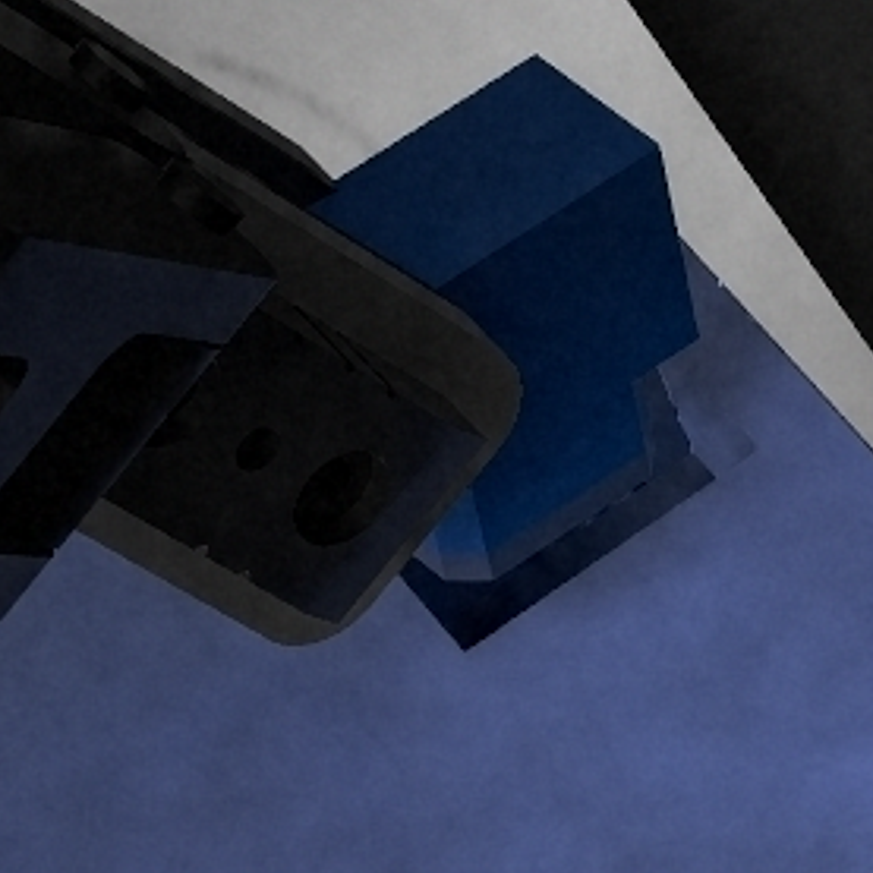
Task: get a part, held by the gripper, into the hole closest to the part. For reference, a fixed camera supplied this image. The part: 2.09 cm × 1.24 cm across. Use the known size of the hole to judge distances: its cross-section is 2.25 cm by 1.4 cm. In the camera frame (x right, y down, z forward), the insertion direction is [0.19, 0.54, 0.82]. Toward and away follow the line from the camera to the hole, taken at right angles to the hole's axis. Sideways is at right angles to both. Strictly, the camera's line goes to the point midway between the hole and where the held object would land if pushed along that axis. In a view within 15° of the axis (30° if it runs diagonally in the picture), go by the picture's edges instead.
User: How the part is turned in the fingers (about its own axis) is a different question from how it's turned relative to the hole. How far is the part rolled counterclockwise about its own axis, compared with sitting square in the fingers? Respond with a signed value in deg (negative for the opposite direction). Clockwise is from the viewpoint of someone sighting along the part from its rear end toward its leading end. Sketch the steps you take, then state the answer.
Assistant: Across its leading end, its midline runs from (426, 565) to (636, 429)
Square in the fingers, that would run from (418, 557) to (644, 436)
So it's rolled about 7° counterclockwise
Answer: 7
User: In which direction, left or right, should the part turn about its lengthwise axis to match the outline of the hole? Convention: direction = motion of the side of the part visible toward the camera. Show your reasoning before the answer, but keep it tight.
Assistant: Across its leading end, its midline runs from (426, 565) to (636, 429)
Matched to the hole, that would run from (418, 557) to (645, 437)
So it's rolled about 7° right
Answer: left
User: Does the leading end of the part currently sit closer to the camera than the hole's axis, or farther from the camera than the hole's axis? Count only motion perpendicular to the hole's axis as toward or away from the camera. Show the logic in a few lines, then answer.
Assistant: Leading end at (532, 497), hole at (552, 481)
Gap along the axis ≈ 4.9 mm
Pushed straight in, it lands at (550, 541)
Its miss has a component of 54.7 px closer to the camera
Scale that way ≈ 12.85 px/mm
Offset = 54.7 / 12.85 = 4.3 mm
Answer: closer
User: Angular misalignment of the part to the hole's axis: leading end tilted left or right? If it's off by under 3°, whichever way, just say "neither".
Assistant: left
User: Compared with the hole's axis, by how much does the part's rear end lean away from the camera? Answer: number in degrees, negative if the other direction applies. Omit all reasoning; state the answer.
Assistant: 10
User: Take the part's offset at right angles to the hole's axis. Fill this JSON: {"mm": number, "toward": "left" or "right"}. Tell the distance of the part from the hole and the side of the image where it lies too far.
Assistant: {"mm": 1.5, "toward": "left"}
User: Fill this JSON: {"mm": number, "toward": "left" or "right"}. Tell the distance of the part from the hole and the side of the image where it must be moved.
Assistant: {"mm": 1.5, "toward": "right"}
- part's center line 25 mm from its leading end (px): (464, 196)
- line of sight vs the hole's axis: 37°
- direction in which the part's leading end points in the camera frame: [0.12, 0.70, 0.70]
